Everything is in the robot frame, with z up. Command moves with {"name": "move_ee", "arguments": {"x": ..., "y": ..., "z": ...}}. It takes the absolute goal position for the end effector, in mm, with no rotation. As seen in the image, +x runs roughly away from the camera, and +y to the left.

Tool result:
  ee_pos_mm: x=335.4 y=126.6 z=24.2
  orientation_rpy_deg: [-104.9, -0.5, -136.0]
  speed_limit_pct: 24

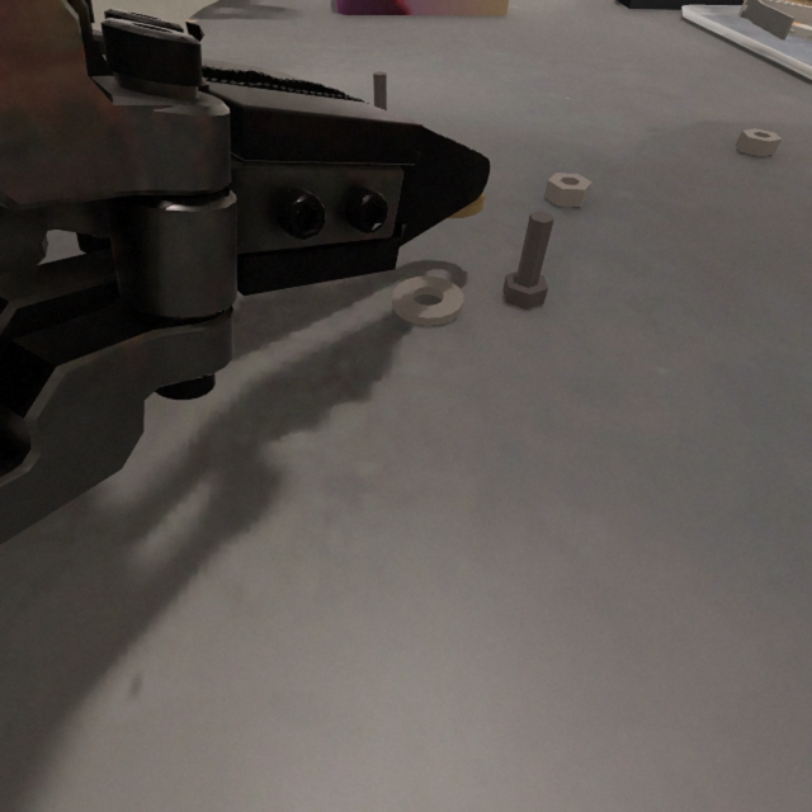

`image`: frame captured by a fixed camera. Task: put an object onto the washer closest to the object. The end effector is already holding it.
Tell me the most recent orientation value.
[-104.9, -0.5, -136.0]

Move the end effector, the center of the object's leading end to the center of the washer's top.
{"name": "move_ee", "arguments": {"x": 324.4, "y": 131.0, "z": 8.3}}
